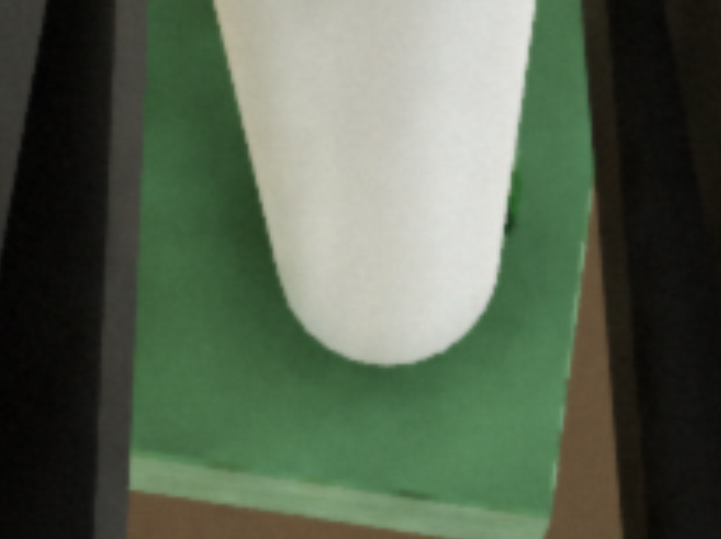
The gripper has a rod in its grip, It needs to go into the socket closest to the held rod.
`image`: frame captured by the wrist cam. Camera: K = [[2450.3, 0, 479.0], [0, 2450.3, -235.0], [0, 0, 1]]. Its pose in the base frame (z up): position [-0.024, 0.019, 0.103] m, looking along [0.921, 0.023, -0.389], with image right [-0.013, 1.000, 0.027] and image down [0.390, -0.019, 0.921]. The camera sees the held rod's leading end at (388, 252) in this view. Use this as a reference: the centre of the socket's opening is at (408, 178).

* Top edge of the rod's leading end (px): (390, 144)
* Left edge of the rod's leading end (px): (277, 252)
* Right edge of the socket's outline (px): (522, 178)
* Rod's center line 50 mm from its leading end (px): (380, 61)
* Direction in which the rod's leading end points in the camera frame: [-0.02, 0.41, 0.91]
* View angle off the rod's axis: 12.8°
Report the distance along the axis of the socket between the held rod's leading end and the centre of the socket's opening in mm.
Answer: Can't tell exactly when looking along the axis: probably 0 to 10 mm. A look from the side would help.
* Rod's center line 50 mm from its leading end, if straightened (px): (370, 76)
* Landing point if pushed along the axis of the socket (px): (389, 263)
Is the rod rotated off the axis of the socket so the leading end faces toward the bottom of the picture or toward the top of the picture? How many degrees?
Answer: Down, 1.1°
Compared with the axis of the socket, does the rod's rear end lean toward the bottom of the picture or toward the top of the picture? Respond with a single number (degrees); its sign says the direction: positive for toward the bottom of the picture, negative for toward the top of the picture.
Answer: -1.1
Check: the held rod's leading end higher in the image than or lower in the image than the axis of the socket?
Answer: Lower
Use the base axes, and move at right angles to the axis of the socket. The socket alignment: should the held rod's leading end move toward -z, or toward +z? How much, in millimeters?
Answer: -z, 7 mm
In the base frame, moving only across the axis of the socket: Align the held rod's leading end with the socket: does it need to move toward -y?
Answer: No
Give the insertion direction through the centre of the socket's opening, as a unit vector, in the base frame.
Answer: [1.00, 0.00, 0.00]
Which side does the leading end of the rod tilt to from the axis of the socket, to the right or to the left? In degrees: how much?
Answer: Left, 0.6°
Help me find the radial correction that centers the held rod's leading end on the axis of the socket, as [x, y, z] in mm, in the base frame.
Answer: [0.0, 1.6, -6.8]
